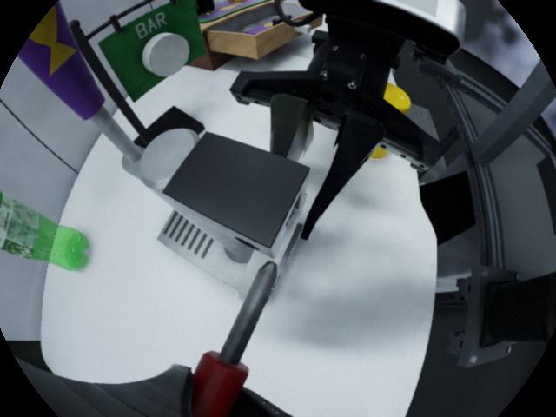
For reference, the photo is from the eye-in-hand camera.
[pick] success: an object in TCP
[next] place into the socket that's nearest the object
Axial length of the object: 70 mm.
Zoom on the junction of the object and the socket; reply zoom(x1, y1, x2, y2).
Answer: zoom(220, 190, 360, 330)
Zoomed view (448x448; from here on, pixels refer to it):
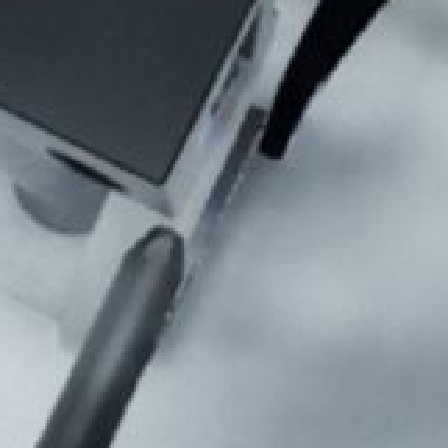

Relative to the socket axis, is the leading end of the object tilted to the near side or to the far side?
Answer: Far side

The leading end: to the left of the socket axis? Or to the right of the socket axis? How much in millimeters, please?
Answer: Right, 9.8 mm

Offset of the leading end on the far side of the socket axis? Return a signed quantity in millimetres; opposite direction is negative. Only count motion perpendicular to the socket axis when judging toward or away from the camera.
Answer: 2.9

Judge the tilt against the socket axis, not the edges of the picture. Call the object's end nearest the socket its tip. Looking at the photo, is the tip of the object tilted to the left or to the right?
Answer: To the left.

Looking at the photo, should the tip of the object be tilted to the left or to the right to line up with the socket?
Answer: To the right.
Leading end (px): (169, 232)
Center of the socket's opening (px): (89, 168)
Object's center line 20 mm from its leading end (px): (87, 416)
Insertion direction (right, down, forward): [0.44, -0.84, 0.32]
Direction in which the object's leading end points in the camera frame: [0.37, -0.78, 0.50]
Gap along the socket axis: 1.7 mm
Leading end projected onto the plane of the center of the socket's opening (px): (177, 216)
